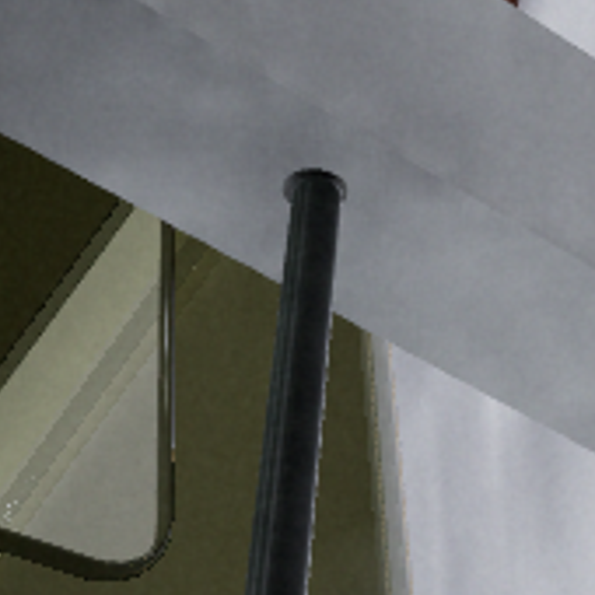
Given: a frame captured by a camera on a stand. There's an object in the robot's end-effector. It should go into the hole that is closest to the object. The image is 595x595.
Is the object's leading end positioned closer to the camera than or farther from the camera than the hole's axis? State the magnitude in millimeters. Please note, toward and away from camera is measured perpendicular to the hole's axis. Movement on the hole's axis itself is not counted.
closer, 5.0 mm
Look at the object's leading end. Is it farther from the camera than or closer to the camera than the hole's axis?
closer
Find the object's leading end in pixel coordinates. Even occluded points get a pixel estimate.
(318, 184)
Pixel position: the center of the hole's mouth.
(314, 190)
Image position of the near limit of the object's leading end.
(319, 168)
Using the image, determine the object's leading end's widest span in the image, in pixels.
50 px
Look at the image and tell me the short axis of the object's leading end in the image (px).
32 px
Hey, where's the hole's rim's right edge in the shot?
(348, 192)
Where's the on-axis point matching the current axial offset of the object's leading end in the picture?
(312, 224)
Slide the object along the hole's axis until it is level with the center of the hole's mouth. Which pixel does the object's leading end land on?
(321, 150)
